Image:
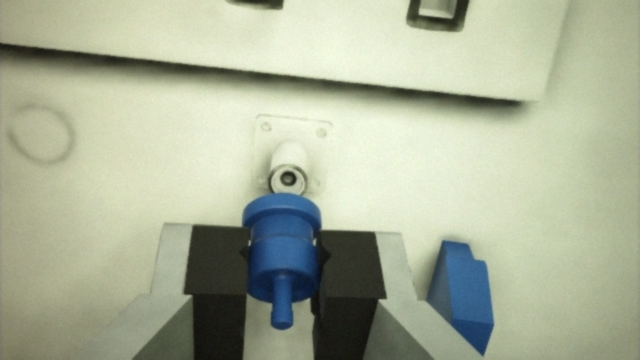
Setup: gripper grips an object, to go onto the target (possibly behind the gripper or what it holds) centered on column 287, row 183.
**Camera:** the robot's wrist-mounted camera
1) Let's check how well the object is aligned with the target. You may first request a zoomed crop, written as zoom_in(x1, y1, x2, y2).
zoom_in(150, 130, 380, 360)
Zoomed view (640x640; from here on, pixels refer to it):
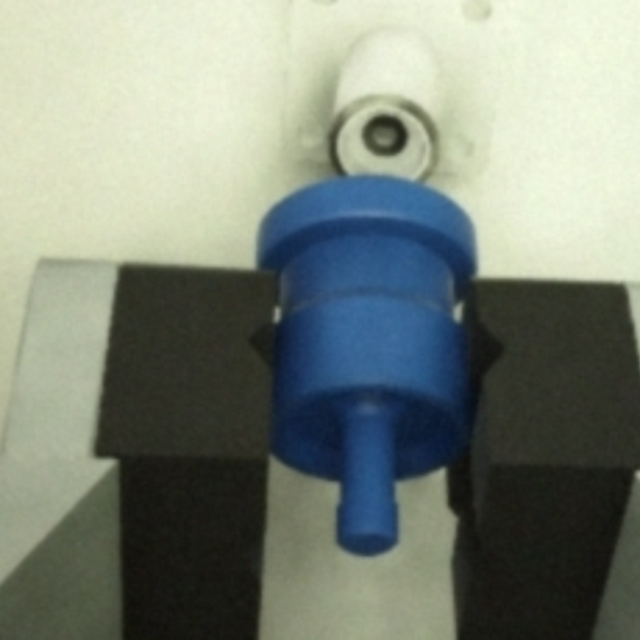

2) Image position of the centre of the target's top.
[383, 148]

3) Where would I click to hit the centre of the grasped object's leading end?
[366, 235]

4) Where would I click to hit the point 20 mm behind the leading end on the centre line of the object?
[367, 508]

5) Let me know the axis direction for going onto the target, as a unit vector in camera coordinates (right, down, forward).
[0.00, -0.41, 0.91]

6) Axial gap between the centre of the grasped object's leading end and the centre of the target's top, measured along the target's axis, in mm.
14.1 mm

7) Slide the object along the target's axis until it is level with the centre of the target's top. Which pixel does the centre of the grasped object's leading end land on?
[377, 148]

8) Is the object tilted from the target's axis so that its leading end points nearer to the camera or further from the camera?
Nearer

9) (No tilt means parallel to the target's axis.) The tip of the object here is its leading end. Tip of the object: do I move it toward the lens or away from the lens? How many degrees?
Away from the lens, 27.3°

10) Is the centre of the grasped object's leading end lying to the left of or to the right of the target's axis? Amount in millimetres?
Left, 0.4 mm

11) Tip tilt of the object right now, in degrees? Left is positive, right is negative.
+5.7°

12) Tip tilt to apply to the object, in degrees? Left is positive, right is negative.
-5.7°
